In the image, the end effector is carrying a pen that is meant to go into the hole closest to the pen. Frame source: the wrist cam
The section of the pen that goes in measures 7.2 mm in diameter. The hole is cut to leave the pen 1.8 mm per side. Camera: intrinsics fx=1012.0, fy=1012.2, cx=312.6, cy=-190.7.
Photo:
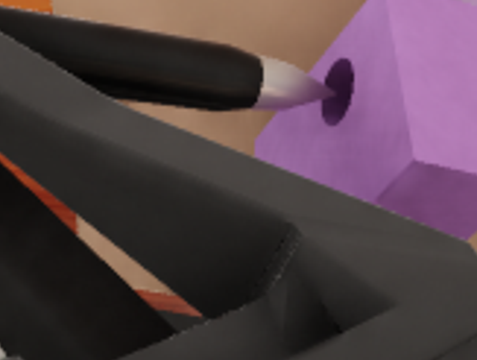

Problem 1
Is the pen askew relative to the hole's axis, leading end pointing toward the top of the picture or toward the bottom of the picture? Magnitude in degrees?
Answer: 4 degrees up

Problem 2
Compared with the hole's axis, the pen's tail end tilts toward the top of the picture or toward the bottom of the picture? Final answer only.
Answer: down

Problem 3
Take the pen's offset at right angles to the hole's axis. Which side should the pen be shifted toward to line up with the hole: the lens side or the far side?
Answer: the far side

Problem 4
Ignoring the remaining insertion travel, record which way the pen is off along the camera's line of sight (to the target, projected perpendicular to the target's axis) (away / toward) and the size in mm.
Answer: Toward, 3.8 mm

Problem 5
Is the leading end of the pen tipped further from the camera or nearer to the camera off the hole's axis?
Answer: further

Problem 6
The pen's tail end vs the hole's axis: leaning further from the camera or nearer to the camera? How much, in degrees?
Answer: 4 degrees nearer

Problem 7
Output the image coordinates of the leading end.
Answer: (338, 94)

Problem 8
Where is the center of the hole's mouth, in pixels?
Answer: (337, 91)

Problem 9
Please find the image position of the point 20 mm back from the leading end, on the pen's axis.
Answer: (220, 77)

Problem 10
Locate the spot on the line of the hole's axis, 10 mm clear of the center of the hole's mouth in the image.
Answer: (280, 77)

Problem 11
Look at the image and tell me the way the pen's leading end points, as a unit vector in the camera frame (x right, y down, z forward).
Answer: [0.87, 0.25, 0.44]

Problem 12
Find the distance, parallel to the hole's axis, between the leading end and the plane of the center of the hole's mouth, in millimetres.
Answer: 1.6 mm

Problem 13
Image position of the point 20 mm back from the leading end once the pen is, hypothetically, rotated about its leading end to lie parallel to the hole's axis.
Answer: (218, 65)

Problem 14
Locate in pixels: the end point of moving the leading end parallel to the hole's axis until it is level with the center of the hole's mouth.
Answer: (347, 96)

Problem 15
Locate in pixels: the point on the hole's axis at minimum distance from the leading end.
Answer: (328, 89)
